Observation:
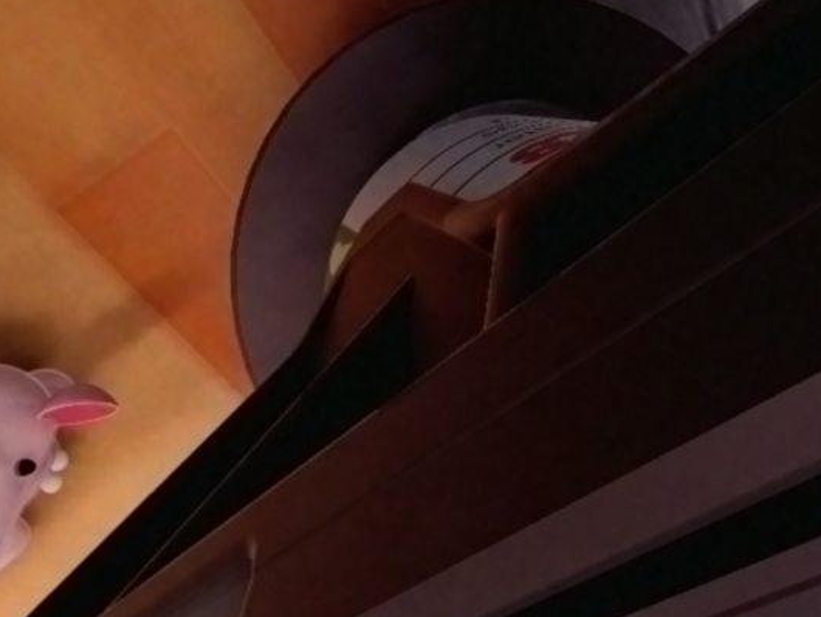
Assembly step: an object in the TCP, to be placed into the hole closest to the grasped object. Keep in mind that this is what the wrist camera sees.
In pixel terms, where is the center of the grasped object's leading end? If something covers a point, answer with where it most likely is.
(504, 296)
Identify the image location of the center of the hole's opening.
(529, 281)
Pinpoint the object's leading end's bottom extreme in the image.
(498, 463)
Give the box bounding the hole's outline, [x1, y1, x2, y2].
[346, 99, 697, 455]
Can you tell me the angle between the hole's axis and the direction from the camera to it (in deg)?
11°
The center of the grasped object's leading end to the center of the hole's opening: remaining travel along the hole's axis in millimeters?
Hard to tell when looking along the axis: probably 0 to 17 mm. A look from the side would help.
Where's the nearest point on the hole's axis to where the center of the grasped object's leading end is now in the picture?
(539, 285)
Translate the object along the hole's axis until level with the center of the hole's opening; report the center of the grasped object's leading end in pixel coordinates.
(496, 291)
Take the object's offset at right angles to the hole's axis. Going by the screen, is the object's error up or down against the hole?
The error is down on the screen.
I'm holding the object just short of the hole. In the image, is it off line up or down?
down
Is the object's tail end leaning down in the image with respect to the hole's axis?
yes
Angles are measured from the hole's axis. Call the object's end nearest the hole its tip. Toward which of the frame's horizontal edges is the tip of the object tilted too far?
Toward the top edge
